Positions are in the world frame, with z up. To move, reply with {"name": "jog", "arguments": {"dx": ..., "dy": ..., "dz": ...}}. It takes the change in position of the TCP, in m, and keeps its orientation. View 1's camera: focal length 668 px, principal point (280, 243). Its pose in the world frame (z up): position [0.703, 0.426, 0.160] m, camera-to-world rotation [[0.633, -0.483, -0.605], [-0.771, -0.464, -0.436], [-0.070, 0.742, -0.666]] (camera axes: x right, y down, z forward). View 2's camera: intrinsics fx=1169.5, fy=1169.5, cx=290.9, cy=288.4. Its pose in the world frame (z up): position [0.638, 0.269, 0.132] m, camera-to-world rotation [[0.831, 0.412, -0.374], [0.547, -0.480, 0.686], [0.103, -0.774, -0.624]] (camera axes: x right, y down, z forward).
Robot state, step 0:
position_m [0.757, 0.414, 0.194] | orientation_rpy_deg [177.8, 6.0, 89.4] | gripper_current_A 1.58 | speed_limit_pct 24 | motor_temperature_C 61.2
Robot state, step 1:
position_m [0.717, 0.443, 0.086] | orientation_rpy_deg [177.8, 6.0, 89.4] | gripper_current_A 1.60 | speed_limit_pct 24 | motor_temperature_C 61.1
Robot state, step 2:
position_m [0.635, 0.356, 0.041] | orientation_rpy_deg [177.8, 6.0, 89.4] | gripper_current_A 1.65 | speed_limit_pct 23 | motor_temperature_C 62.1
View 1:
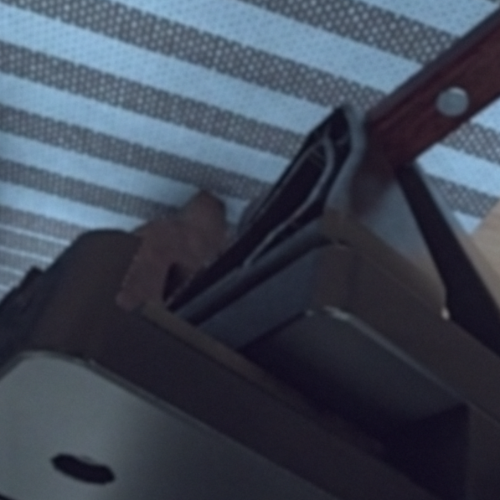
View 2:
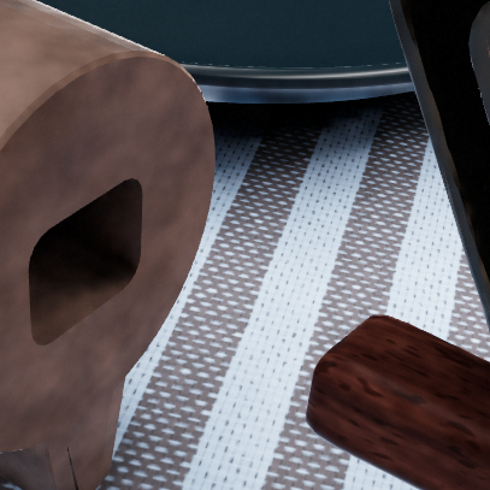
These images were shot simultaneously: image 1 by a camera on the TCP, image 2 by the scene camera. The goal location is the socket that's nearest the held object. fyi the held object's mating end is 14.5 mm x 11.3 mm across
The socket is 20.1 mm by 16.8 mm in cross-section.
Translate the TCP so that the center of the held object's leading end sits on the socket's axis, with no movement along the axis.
{"name": "jog", "arguments": {"dx": 0.000, "dy": -0.003, "dz": -0.001}}

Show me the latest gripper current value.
1.65 A
